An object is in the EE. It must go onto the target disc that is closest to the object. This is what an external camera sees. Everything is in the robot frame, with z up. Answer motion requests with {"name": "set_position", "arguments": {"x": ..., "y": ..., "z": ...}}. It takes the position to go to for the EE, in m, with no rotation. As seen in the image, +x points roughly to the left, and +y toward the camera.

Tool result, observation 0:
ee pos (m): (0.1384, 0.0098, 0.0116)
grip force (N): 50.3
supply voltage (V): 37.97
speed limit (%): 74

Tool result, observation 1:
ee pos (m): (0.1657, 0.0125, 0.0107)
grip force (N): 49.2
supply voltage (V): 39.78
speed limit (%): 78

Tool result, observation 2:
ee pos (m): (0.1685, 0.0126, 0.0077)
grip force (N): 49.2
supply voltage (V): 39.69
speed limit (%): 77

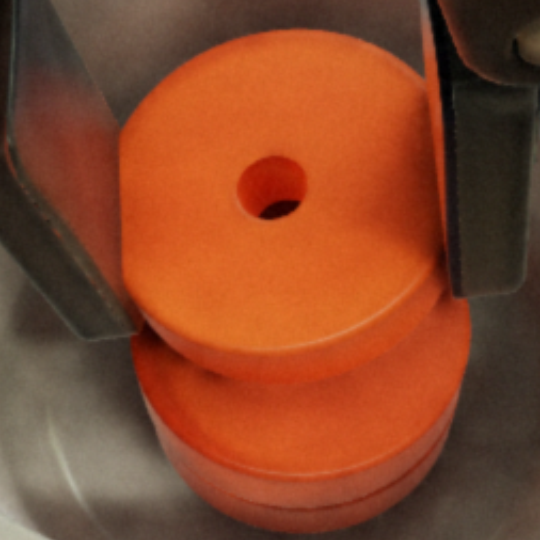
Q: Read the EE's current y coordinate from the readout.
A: 0.0126 m
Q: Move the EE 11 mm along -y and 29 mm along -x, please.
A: {"name": "set_position", "arguments": {"x": 0.1395, "y": 0.0016, "z": 0.0077}}
